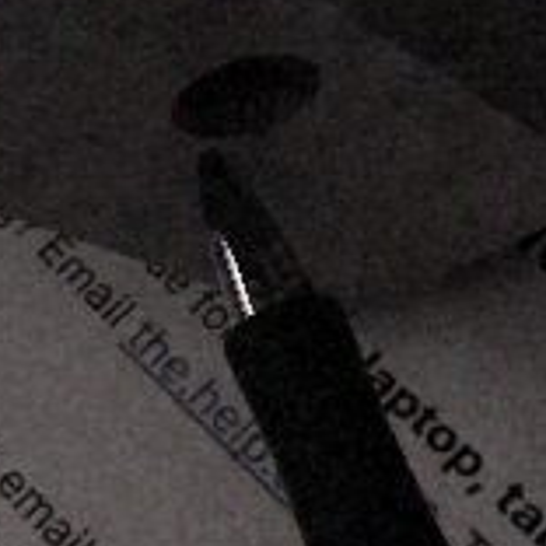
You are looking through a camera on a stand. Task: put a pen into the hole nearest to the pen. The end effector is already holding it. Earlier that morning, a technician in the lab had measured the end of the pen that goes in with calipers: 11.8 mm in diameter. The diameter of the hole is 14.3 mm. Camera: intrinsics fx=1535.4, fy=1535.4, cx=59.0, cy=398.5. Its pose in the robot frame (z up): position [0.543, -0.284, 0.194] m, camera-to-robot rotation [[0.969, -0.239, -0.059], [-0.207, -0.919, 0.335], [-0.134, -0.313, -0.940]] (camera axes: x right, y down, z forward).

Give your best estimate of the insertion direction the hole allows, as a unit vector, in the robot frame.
[0.02, 1.00, 0.00]
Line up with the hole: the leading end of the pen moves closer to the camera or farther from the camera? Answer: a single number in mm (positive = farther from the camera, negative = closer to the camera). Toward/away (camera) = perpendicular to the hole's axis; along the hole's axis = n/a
-5
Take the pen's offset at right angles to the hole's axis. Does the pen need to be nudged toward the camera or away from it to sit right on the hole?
Toward it
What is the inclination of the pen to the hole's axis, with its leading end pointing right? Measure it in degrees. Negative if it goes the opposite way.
-8
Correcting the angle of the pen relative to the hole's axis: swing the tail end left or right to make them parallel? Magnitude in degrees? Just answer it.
8° left
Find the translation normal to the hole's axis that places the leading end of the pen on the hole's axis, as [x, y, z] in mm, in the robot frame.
[4.3, -0.1, 5.0]
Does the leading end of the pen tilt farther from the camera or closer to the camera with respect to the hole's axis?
closer
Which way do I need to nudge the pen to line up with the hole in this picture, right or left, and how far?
Right, 5 mm
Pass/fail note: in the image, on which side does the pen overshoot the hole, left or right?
Left
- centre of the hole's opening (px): [246, 98]
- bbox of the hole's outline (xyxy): [170, 54, 321, 138]
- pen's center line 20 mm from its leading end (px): [287, 339]
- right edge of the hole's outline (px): [322, 77]
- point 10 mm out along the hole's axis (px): [271, 193]
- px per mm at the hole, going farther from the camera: 5.2
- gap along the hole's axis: 2 mm
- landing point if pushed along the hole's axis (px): [203, 134]
